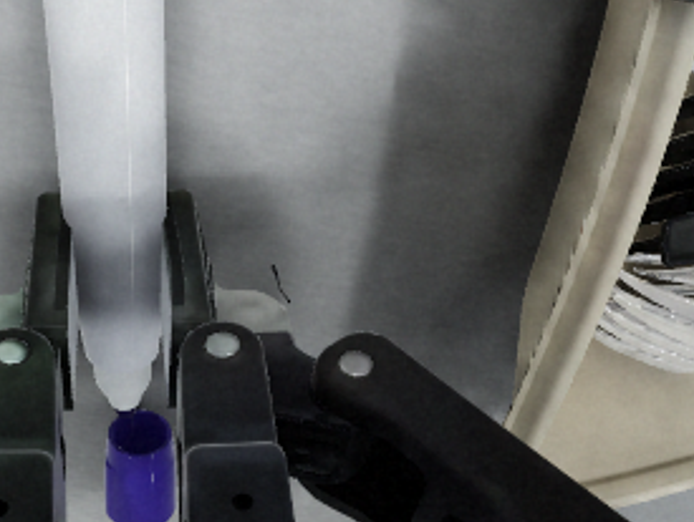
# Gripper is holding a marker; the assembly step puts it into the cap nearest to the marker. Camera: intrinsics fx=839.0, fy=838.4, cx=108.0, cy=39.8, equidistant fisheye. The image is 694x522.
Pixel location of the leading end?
(127, 415)
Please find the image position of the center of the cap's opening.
(139, 432)
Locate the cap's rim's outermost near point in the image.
(140, 454)
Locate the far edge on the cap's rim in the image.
(139, 412)
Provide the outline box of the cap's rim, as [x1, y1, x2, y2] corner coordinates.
[112, 412, 167, 453]
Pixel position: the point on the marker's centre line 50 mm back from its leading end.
(118, 247)
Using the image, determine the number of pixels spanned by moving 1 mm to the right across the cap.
4.4
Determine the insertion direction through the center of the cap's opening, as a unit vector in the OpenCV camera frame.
[0.03, 0.91, 0.42]
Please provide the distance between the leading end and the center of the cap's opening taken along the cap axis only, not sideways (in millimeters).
6.9 mm
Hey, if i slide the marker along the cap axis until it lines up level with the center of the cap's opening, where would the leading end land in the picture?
(127, 433)
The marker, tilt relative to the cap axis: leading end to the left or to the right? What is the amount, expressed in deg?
Right, 1°
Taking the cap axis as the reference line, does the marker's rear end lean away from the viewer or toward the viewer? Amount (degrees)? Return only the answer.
Toward, 1°
